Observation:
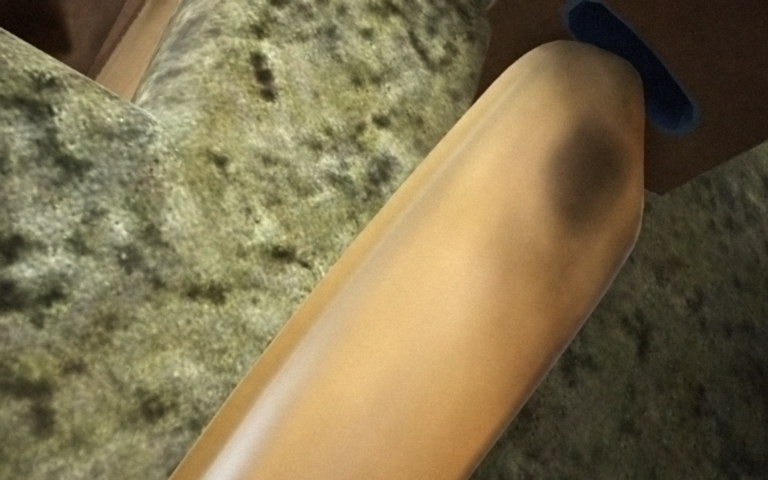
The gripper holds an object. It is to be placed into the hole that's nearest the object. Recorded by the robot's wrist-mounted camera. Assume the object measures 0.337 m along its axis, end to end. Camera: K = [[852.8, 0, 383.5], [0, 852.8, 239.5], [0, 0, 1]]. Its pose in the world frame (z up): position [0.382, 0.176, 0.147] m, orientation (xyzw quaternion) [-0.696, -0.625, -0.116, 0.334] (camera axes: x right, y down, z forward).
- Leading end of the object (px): (615, 77)
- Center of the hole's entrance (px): (631, 66)
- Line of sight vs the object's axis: 33 degrees
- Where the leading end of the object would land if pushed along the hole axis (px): (629, 53)
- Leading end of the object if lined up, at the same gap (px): (617, 90)
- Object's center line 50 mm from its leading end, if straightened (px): (515, 245)
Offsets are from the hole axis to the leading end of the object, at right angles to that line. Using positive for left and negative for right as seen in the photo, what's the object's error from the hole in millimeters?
+1.6 mm
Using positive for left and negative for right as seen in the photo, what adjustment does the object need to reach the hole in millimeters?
-1.6 mm
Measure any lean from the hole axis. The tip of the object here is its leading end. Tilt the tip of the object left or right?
Left
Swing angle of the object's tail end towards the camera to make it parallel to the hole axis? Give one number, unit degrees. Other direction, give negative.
-1
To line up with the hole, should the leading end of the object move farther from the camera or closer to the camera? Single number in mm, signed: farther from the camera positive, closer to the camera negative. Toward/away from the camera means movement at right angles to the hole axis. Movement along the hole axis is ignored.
2.2
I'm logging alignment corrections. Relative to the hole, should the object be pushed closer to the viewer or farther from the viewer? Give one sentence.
It should be pushed farther from the viewer.
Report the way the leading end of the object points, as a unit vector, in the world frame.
[-0.61, 0.79, 0.01]
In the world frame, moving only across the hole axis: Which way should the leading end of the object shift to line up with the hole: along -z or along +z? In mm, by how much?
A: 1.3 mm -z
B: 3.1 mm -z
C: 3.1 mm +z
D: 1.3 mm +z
A
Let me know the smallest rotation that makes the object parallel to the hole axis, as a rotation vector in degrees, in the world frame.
[-1, -1, 3]
